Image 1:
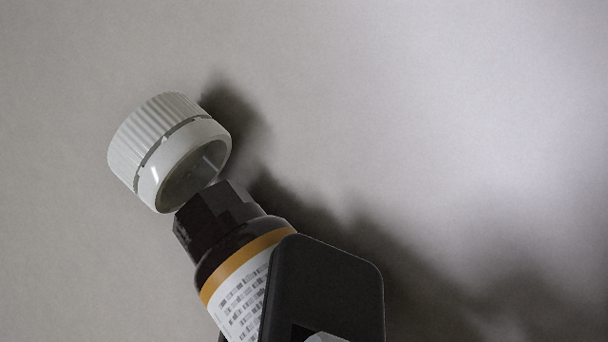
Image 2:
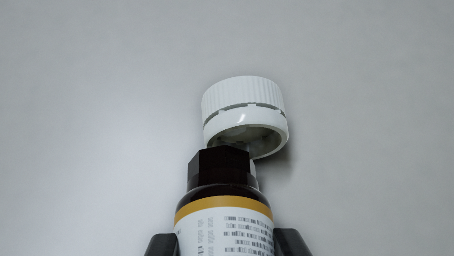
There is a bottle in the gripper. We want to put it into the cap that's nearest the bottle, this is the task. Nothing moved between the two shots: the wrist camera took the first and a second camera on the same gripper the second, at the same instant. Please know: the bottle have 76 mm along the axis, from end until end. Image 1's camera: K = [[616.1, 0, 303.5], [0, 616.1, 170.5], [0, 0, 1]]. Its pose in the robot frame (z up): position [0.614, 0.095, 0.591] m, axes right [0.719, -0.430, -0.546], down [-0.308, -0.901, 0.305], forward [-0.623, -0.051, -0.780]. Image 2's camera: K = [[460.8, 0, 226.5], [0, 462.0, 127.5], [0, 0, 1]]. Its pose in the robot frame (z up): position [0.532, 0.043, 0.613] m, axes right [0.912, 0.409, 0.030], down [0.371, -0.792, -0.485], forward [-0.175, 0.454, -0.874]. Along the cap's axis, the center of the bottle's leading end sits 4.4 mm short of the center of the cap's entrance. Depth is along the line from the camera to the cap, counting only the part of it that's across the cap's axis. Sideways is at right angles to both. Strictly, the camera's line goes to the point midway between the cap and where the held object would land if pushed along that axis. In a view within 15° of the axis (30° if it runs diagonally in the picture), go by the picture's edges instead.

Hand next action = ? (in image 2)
Tilt the bottle's rear end 2 degrees to the right and 10 degrees further from the camera, pivoting on its leading end. Move the bottle 7 mm to the right and 2 mm nearer to the camera. Then slide it straight in.
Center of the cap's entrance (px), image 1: (194, 174)
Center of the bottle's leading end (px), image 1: (206, 206)
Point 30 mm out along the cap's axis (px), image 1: (298, 271)
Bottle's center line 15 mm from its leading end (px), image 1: (245, 259)
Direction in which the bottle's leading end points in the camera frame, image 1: [-0.59, -0.72, 0.36]
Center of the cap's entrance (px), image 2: (247, 143)
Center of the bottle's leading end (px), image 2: (221, 165)
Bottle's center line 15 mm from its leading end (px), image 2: (223, 215)
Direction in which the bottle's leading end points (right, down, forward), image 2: [-0.04, -0.77, 0.63]
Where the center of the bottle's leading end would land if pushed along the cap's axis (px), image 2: (220, 150)
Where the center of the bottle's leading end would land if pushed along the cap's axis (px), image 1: (193, 193)
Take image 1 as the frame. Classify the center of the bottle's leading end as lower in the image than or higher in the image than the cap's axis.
Lower
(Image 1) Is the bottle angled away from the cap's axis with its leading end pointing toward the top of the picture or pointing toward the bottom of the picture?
Up
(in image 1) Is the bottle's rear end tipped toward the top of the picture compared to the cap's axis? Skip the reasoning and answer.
No
